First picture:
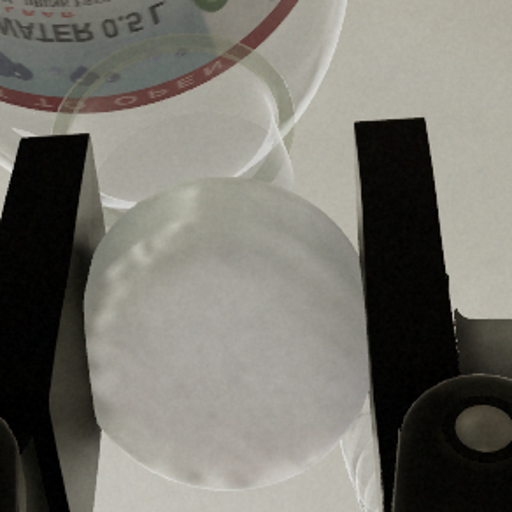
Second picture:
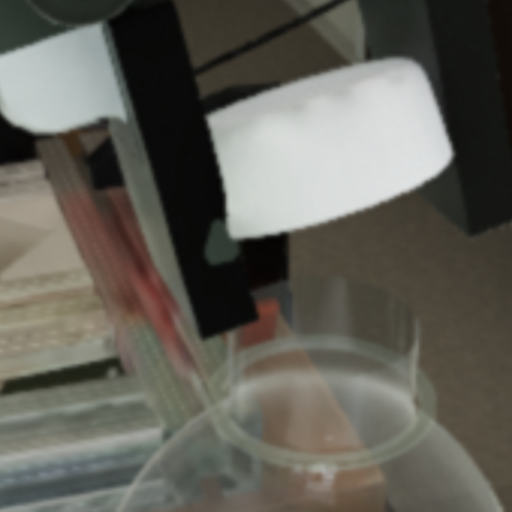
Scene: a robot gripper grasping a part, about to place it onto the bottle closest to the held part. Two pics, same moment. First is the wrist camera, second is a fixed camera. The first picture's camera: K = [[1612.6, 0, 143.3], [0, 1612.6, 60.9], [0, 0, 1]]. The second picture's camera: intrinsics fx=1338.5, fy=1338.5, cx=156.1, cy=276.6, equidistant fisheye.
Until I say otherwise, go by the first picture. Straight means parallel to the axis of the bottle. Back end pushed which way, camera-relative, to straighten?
Away from the camera.
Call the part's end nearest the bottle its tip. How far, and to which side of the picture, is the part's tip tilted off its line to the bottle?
9° to the right
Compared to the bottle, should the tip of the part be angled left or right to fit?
Left.
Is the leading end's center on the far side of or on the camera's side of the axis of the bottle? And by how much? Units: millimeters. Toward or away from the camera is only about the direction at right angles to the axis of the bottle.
0 mm
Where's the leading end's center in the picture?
x=226, y=310
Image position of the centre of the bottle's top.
x=191, y=197
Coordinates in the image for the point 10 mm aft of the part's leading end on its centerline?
x=222, y=356
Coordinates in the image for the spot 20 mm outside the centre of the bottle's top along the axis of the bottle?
x=231, y=328
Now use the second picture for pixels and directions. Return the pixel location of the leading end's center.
x=330, y=193
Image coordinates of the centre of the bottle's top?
x=323, y=324
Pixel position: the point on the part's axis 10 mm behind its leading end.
x=302, y=107
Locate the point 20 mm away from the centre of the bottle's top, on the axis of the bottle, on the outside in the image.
x=328, y=168
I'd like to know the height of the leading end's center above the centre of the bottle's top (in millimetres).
17 mm
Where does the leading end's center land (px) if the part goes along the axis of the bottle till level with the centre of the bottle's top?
x=326, y=325
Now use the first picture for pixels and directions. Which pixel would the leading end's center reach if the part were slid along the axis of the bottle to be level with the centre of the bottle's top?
x=192, y=200
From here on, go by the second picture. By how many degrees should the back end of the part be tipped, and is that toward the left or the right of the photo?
19°, toward the right.
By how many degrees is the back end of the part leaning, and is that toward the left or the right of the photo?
19°, toward the left.
